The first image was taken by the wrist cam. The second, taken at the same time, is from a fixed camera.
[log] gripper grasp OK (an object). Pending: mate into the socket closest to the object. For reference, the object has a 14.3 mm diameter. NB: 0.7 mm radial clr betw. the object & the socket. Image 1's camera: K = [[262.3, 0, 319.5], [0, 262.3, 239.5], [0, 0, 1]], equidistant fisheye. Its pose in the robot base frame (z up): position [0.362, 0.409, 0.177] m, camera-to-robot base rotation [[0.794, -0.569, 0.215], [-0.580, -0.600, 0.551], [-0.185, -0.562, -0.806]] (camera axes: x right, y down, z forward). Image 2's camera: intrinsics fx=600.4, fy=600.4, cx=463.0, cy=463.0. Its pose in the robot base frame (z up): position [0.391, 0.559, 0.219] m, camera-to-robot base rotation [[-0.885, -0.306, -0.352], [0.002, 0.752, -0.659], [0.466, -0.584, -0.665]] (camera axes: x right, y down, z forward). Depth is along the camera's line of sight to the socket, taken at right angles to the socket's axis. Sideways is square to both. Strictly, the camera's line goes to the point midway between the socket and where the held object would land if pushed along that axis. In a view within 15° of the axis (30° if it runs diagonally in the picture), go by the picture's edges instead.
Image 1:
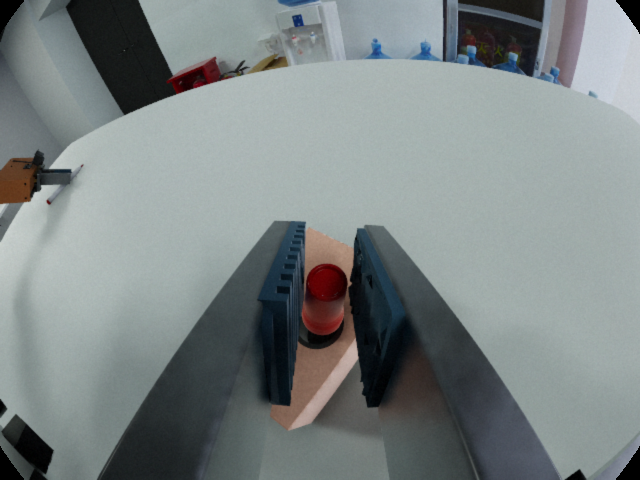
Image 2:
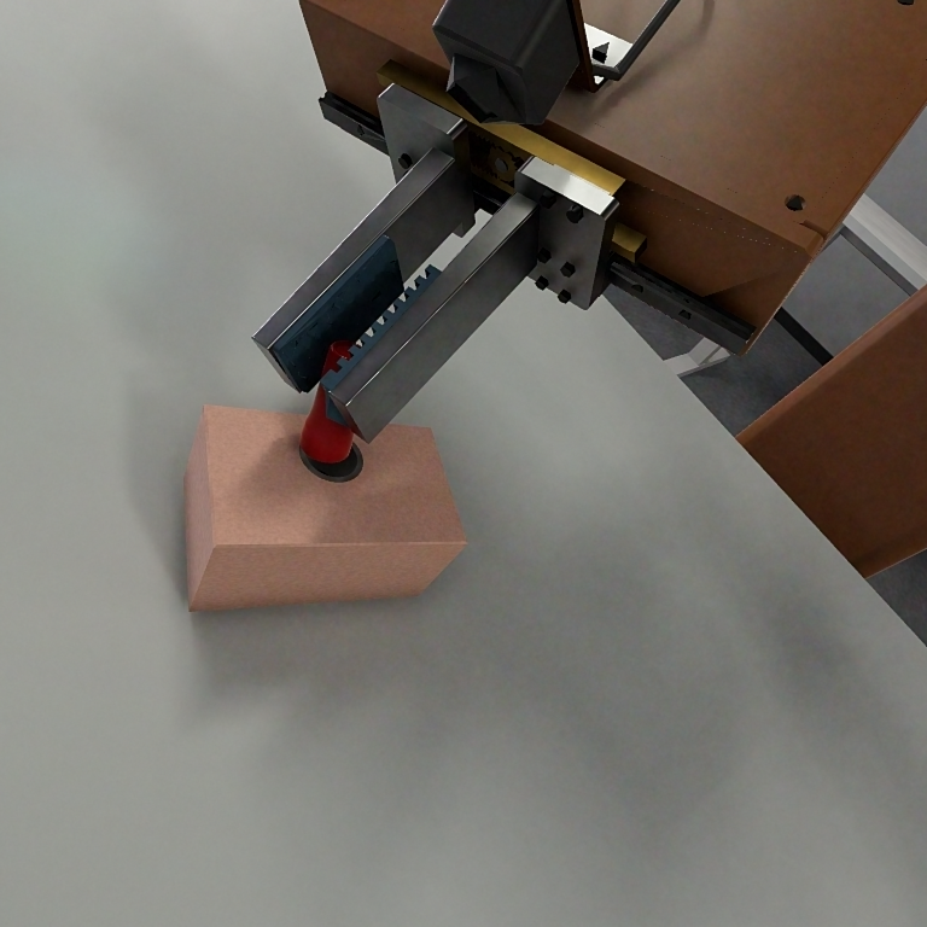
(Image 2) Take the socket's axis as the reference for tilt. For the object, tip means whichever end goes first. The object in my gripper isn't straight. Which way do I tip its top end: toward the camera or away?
Toward the camera.
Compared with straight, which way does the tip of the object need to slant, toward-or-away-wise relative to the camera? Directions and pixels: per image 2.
Away from the camera
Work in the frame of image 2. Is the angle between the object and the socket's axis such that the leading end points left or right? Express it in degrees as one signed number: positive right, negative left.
10
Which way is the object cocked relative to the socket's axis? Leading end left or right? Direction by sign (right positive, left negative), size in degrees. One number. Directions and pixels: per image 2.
10
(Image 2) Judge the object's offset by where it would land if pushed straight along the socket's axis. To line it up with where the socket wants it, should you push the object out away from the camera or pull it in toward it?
Push out
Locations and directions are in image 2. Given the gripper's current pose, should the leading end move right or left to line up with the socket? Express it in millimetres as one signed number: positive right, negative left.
3
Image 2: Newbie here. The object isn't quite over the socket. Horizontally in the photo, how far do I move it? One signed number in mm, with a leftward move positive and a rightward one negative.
-3 mm
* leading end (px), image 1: (322, 315)
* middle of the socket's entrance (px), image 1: (317, 323)
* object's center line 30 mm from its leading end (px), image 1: (326, 284)
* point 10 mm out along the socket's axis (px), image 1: (311, 314)
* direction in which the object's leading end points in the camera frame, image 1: [-0.03, 0.52, 0.85]
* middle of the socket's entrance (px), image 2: (331, 455)
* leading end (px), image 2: (324, 446)
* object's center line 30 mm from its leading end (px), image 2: (347, 358)
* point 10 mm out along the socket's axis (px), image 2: (343, 434)
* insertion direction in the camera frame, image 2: [-0.47, 0.58, 0.66]
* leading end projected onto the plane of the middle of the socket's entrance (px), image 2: (321, 452)
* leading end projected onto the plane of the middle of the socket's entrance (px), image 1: (323, 318)
